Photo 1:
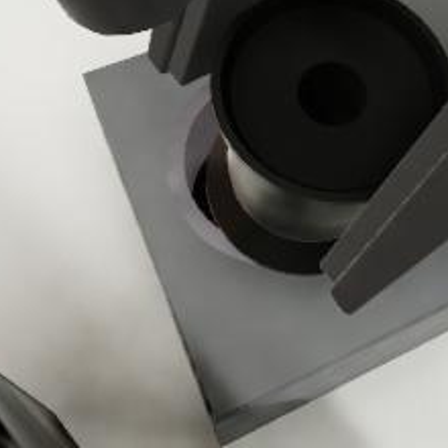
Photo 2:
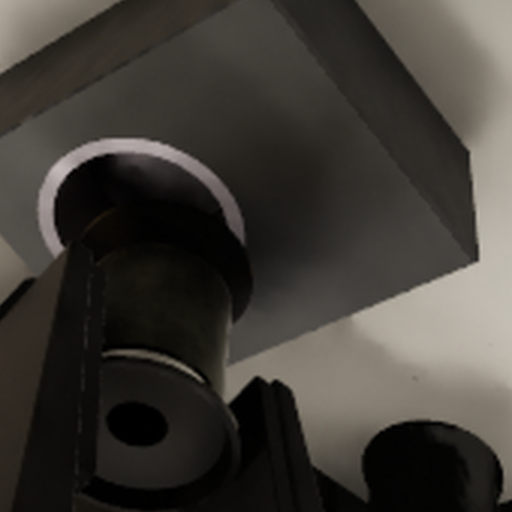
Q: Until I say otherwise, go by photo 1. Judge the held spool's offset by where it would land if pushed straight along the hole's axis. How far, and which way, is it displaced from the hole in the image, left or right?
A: 4.4 mm right

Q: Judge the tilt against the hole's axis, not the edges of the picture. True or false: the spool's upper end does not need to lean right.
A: true

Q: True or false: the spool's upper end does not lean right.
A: false

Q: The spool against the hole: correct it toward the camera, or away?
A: away

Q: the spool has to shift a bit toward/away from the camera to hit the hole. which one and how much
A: away, 5.6 mm

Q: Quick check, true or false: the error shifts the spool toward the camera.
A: True
